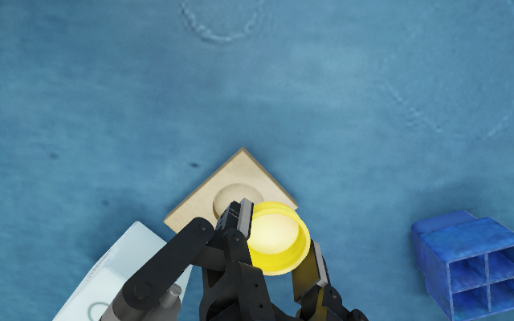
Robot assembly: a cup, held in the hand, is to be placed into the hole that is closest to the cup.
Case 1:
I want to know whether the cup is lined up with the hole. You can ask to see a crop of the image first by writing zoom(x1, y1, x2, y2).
zoom(190, 120, 360, 290)
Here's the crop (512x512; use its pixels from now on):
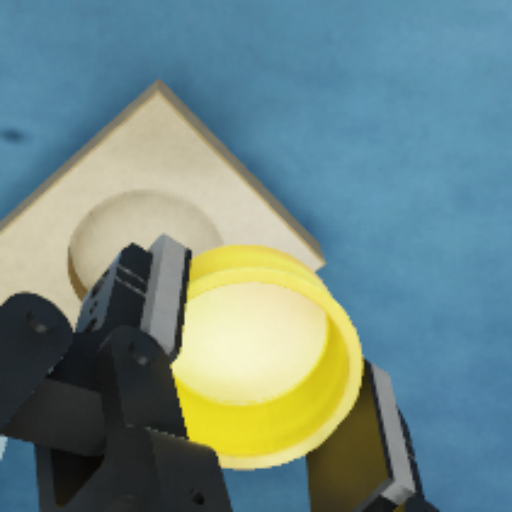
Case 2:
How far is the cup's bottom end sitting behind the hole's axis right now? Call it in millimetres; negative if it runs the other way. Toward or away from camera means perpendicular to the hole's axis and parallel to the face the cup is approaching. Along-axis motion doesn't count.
-14.8
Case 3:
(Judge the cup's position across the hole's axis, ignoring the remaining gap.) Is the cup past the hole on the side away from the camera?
No
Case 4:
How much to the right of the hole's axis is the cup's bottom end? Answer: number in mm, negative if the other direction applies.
24.1
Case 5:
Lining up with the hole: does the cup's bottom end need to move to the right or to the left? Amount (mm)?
Left, 24.1 mm
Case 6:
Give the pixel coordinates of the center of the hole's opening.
[146, 263]
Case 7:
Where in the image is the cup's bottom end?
[242, 326]
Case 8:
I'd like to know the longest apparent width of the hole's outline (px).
160 px
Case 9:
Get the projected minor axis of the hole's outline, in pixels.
144 px
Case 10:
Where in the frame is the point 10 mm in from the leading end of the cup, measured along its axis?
[245, 350]
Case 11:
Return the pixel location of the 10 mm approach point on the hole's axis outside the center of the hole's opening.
[145, 279]
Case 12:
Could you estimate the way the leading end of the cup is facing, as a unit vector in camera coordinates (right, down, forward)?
[-0.02, -0.30, 0.95]
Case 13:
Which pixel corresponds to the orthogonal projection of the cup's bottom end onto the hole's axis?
[135, 385]
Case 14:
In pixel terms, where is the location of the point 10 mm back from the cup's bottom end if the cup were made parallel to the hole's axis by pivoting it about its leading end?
[245, 350]
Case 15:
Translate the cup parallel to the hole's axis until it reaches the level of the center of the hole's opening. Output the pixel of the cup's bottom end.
[229, 216]
